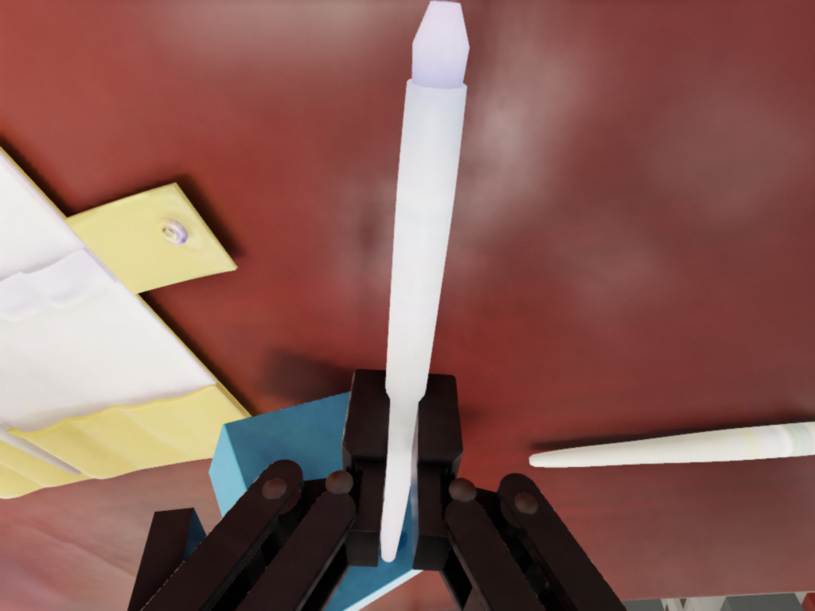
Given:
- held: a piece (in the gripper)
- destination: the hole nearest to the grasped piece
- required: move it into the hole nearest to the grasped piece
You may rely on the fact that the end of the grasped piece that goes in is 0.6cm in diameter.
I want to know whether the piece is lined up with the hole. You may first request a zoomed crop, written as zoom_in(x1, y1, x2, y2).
zoom_in(340, 501, 450, 611)
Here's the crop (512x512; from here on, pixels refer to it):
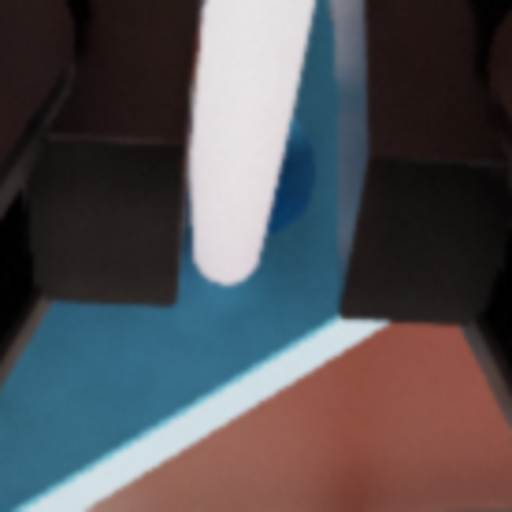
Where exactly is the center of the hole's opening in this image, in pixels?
(256, 163)
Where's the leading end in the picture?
(225, 257)
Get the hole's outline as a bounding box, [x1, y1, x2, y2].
[196, 97, 316, 232]
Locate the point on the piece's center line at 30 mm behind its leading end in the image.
(247, 47)
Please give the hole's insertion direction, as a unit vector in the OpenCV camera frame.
[-0.40, 0.68, 0.61]
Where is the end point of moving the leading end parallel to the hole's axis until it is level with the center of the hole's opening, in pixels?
(223, 259)
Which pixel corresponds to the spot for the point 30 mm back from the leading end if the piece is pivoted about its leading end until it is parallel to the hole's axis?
(419, 80)
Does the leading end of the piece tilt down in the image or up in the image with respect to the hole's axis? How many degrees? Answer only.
down, 2 degrees
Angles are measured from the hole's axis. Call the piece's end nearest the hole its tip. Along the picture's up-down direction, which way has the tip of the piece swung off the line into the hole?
Downward
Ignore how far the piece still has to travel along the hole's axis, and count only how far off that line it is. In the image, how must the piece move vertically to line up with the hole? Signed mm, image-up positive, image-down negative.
+6 mm
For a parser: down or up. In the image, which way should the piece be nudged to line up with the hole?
up
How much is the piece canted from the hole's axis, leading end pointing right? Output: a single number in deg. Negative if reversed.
20
